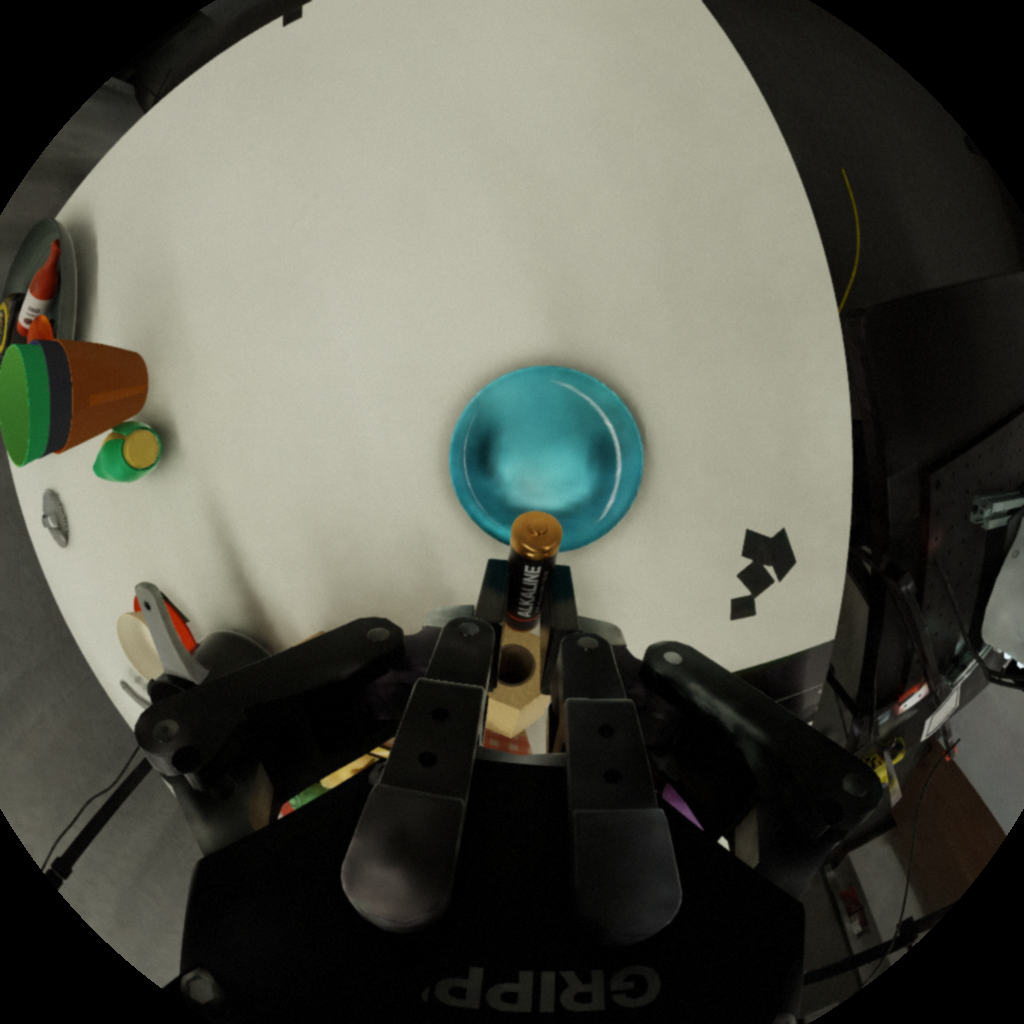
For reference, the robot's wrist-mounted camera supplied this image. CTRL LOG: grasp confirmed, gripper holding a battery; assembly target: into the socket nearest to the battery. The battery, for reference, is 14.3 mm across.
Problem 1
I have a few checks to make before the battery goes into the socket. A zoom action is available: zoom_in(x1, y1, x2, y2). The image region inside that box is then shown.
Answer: zoom_in(430, 510, 640, 720)
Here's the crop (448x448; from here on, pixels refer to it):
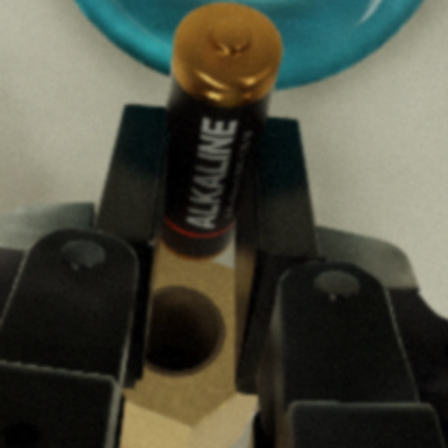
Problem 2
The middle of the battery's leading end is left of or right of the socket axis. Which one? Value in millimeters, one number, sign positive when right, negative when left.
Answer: 0
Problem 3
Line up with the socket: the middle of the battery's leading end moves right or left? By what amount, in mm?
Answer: 0 mm
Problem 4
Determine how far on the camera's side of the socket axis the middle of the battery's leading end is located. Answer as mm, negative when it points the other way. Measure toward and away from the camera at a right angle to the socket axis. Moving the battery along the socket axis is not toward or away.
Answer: -7
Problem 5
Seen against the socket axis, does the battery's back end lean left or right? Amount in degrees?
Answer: 0°
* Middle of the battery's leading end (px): (195, 227)
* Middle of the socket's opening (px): (175, 330)
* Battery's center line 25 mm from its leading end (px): (210, 145)
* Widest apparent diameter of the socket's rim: 87 px
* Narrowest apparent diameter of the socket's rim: 79 px
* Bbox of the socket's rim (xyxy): [132, 291, 219, 371]
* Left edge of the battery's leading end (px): (154, 220)
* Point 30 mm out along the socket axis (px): (187, 262)
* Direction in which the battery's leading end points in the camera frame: [-0.07, 0.69, 0.72]
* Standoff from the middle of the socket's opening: 30 mm
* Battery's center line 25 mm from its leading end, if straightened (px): (209, 144)
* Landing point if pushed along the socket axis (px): (183, 299)
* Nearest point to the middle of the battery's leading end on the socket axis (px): (187, 261)
